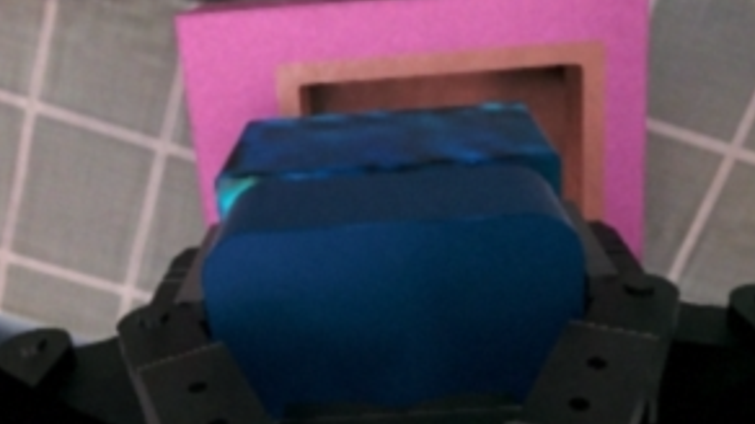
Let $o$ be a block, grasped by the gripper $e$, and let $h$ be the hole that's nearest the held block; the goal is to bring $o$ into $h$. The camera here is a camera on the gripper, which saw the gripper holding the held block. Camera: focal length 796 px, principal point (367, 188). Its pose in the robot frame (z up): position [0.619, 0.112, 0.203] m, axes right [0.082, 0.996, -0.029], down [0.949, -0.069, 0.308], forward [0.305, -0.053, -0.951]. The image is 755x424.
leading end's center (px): (393, 238)
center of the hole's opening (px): (446, 208)
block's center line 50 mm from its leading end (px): (398, 352)
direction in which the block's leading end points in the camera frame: [0.01, -0.35, 0.94]
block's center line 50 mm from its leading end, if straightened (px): (393, 341)
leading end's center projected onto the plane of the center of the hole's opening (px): (393, 228)
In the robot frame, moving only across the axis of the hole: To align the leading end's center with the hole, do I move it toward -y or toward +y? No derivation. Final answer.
+y
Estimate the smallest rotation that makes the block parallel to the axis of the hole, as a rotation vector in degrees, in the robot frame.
[1, -3, 0]
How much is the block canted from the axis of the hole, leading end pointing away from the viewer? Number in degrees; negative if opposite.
-3
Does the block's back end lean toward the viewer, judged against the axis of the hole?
no
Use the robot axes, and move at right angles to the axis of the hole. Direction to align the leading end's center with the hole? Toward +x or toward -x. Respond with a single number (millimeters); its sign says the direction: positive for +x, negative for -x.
-4.3
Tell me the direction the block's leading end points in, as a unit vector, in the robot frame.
[-0.05, -0.01, -1.00]
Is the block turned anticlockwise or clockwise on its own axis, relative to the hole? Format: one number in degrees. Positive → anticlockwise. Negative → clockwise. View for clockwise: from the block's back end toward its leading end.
0
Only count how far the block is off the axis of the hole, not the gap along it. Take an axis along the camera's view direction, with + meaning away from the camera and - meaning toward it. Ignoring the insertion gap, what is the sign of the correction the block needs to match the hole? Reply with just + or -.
-
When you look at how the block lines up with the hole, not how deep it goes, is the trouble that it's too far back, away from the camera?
Yes
